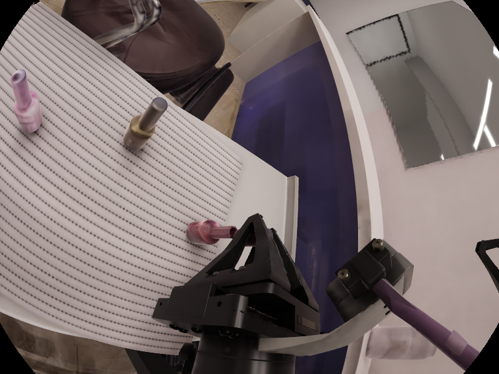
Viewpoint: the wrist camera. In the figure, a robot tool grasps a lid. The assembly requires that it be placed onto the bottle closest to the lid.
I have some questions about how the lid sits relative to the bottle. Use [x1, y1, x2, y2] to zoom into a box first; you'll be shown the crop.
[190, 180, 290, 280]
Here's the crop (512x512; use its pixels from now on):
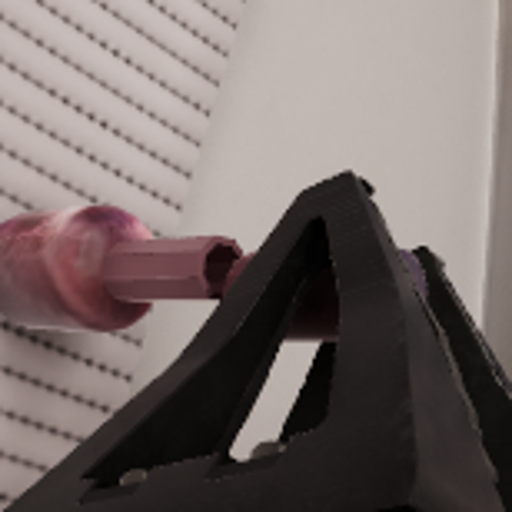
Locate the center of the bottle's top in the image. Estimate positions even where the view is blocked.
(222, 268)
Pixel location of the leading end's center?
(253, 297)
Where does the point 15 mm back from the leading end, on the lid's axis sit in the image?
(315, 295)
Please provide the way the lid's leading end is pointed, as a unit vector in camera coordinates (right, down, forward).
[-0.73, 0.19, 0.66]
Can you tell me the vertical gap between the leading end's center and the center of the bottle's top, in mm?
4.3 mm
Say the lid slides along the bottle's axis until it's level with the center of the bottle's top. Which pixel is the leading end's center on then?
(237, 297)
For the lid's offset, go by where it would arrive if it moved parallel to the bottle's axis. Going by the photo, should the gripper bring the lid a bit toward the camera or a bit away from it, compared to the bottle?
A bit toward the camera, 3.3 mm.
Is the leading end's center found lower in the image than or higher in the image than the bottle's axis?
lower
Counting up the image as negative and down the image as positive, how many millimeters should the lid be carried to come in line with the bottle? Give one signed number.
-5.2 mm
